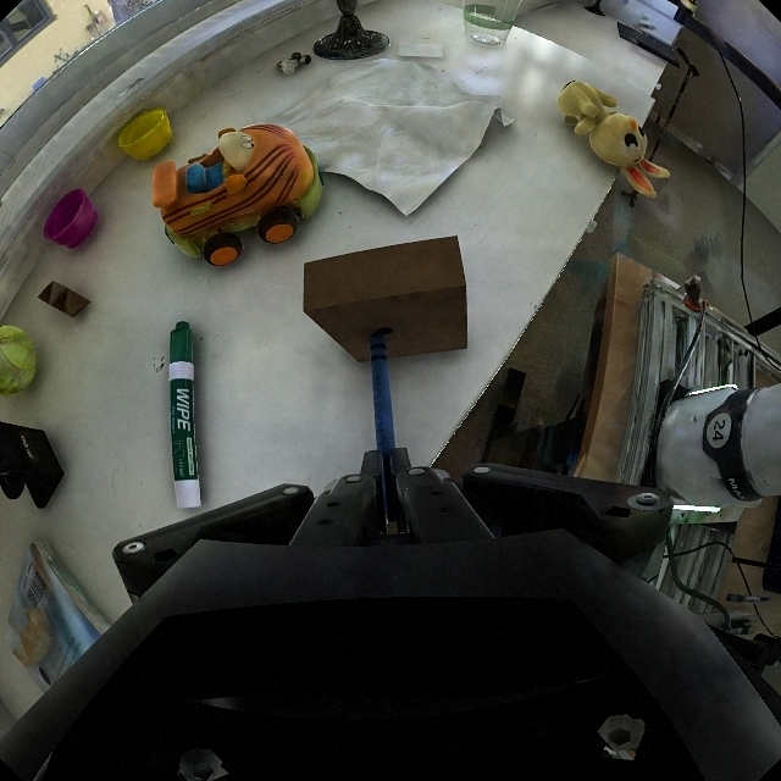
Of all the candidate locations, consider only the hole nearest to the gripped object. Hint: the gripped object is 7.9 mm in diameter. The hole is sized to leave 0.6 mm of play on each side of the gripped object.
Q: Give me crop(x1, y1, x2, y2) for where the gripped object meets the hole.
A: crop(310, 290, 440, 420)
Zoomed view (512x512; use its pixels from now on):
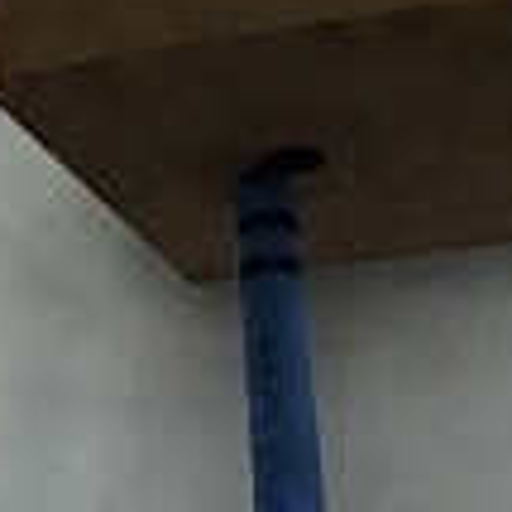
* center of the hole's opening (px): [290, 161]
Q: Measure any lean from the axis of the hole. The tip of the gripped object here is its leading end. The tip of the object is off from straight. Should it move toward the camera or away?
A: toward
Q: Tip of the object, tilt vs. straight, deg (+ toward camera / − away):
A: -10°
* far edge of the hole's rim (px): [290, 174]
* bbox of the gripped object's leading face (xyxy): [233, 166, 294, 197]
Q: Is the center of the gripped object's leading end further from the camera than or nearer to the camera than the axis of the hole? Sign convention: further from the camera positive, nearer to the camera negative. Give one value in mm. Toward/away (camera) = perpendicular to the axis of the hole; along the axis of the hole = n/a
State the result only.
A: 0.3
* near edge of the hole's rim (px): [289, 147]
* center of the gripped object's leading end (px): [263, 182]
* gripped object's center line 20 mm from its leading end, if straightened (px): [274, 342]
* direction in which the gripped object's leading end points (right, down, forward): [-0.08, -0.92, 0.38]
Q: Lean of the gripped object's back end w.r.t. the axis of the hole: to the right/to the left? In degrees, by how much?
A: 1 degree right
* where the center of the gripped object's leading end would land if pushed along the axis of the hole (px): [262, 163]
